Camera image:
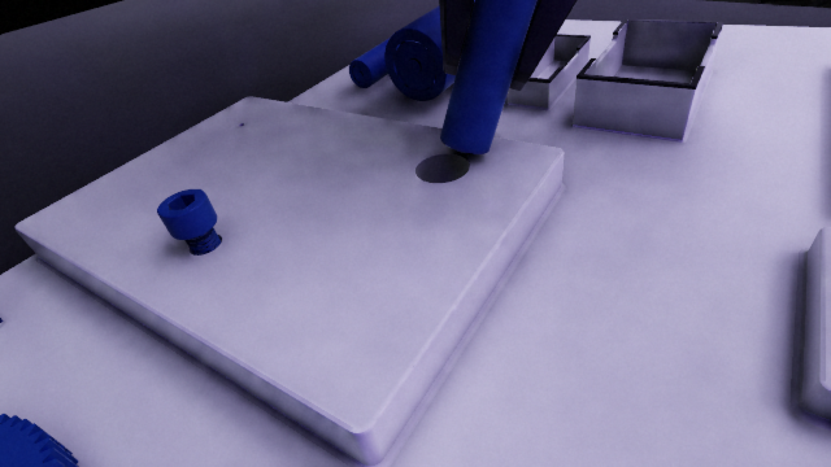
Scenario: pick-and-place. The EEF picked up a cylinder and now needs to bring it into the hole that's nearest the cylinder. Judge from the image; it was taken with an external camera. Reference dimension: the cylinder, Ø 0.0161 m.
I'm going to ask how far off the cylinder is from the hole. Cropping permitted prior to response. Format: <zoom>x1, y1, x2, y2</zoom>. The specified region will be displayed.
<zoom>290, 0, 580, 290</zoom>
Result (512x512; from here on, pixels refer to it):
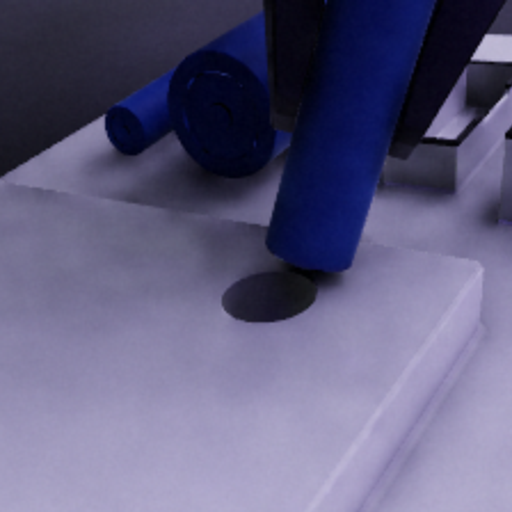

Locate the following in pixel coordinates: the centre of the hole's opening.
(268, 295)

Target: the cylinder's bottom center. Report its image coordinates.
(307, 254)

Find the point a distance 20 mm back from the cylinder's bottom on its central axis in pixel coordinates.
(339, 143)

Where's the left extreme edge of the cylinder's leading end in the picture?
(264, 245)

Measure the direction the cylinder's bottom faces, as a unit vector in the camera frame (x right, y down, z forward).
[-0.21, 0.83, 0.51]

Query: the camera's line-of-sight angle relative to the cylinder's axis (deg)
71

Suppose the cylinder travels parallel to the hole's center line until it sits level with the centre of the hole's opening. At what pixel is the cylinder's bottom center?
(309, 272)

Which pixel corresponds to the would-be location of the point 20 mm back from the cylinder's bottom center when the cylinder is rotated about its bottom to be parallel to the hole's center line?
(299, 147)

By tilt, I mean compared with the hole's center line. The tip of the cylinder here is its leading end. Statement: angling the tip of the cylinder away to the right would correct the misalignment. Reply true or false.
true

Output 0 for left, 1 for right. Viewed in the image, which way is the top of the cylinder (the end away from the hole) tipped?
1

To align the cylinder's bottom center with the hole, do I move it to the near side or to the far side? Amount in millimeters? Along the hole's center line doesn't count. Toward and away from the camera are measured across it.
6 mm to the near side

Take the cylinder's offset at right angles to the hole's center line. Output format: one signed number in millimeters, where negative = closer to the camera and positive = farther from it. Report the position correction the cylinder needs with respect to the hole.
-6

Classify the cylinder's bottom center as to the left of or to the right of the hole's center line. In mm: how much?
8 mm right

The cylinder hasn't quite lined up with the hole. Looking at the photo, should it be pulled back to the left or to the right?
It should be pulled back to the left.

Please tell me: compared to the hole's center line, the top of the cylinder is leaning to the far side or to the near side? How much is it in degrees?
9 degrees to the far side

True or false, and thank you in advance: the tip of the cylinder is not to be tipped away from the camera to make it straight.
False
